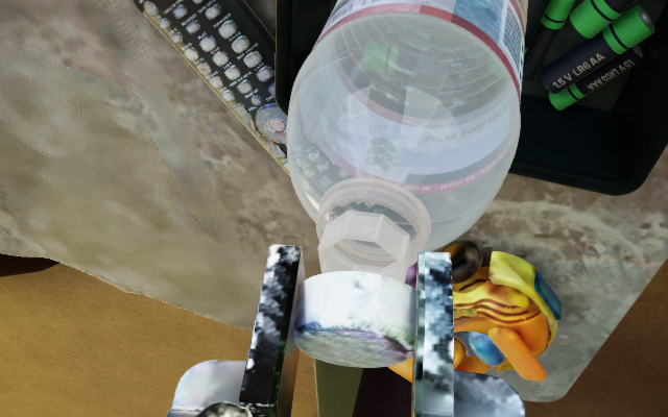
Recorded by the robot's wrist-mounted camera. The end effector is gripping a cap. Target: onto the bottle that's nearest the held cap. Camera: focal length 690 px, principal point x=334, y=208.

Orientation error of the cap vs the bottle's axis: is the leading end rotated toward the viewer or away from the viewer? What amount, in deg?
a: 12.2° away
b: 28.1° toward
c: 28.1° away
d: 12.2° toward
d
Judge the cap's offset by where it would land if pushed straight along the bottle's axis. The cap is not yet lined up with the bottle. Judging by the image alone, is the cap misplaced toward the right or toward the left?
Toward the right
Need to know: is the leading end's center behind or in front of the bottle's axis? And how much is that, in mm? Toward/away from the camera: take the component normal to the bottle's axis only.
6.8 mm in front
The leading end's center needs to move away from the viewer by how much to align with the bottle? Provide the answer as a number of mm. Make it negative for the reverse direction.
6.8
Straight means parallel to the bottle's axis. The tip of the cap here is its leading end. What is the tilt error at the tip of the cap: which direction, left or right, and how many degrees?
Left, 9.9°
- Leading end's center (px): x=358, y=298
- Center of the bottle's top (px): x=361, y=265
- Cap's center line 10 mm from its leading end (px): x=355, y=344
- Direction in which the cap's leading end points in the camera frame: [0.10, -0.85, 0.52]
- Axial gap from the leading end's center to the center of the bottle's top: 14.3 mm
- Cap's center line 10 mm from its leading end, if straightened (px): x=348, y=337
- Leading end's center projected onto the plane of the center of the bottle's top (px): x=372, y=249
